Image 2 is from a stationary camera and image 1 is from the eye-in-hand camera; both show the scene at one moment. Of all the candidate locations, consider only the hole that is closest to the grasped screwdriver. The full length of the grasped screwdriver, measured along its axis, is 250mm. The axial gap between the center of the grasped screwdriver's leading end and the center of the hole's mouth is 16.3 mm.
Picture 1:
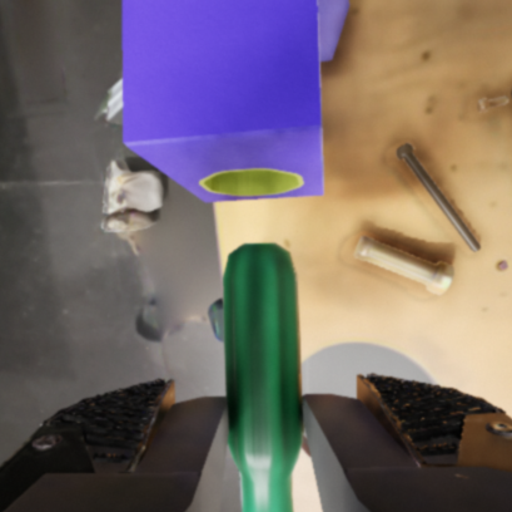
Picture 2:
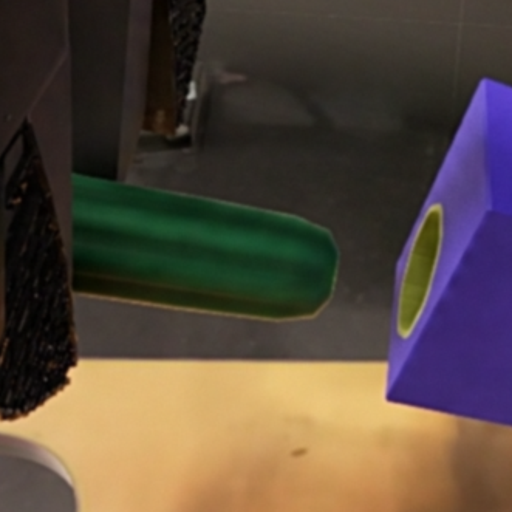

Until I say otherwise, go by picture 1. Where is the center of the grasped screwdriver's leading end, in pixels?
x=259, y=243

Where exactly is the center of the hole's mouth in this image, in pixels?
x=252, y=184

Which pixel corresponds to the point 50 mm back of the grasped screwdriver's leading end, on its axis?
x=264, y=402

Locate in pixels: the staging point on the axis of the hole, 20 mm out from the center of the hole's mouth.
x=253, y=253

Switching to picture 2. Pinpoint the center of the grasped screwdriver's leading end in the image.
x=335, y=275

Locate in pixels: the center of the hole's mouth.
x=418, y=269

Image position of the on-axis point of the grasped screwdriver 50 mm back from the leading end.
x=85, y=235

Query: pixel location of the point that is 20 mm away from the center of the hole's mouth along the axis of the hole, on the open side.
x=327, y=246

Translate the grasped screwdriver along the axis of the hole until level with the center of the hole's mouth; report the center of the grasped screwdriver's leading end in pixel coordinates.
x=407, y=293

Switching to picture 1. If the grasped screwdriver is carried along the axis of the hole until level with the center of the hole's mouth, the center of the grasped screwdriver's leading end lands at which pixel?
x=258, y=190

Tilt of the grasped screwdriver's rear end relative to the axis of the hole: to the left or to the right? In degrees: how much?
right, 1 degree

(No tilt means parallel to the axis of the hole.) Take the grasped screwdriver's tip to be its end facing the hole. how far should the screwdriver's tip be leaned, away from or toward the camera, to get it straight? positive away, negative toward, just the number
+8°

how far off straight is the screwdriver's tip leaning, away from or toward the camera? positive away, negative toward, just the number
-8°

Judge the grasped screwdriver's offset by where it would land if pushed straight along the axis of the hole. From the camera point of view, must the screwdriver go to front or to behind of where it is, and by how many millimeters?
To front, 7.3 mm

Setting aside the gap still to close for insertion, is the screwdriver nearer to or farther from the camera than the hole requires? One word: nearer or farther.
farther

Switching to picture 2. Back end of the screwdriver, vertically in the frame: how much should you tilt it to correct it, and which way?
5°, up
